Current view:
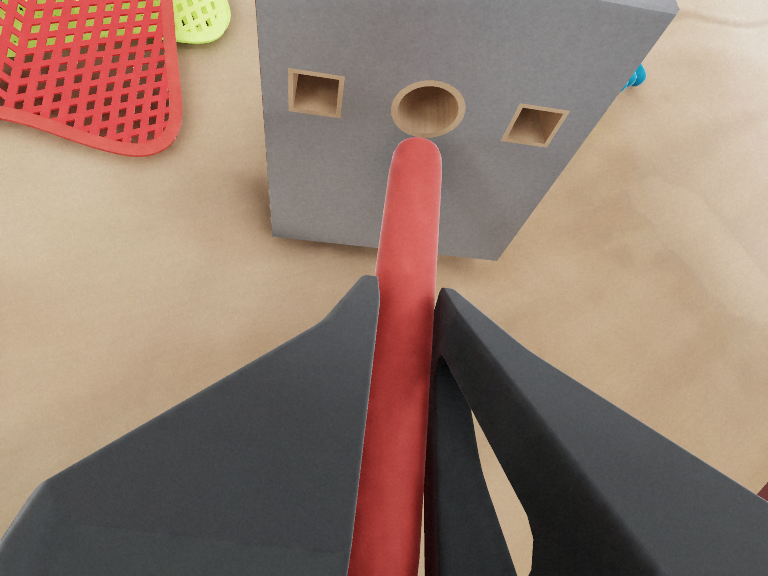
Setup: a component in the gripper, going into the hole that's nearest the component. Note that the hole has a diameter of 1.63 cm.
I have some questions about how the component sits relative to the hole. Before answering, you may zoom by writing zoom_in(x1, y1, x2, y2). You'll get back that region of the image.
zoom_in(250, 30, 600, 380)
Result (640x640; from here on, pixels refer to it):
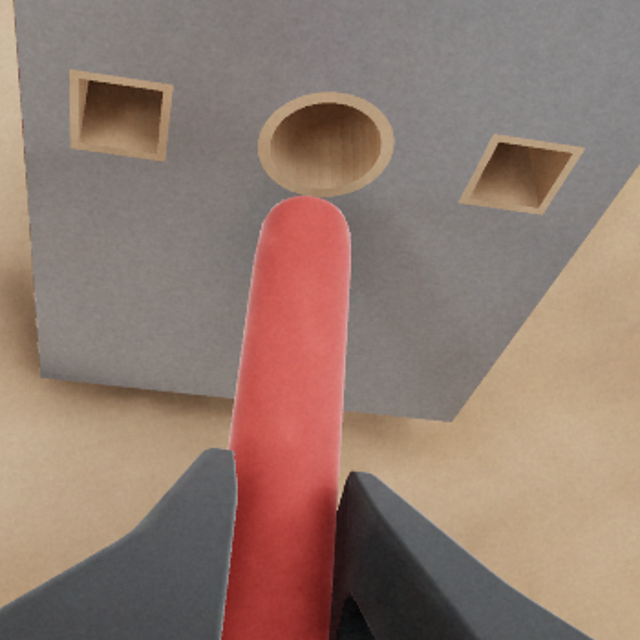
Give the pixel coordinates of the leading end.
[306, 224]
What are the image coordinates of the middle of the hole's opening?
[325, 148]
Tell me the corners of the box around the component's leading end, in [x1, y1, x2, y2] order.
[263, 192, 349, 253]
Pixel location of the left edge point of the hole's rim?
[269, 150]
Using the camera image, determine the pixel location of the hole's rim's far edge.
[325, 188]
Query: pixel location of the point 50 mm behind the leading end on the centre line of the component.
[274, 550]
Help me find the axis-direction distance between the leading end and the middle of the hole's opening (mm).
14.6 mm
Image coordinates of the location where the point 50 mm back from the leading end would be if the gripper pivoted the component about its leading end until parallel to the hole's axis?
[307, 556]
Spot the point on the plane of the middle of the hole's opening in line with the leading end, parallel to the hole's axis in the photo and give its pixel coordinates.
[305, 148]
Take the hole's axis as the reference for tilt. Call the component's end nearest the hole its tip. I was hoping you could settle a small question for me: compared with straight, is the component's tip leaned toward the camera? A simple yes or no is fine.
No
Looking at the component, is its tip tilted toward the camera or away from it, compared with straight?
away
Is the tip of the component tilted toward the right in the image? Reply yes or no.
yes
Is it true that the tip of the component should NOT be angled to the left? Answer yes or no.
no
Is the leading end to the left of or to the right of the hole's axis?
left
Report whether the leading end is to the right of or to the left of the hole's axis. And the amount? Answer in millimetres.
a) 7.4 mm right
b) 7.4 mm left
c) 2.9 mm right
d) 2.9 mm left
d
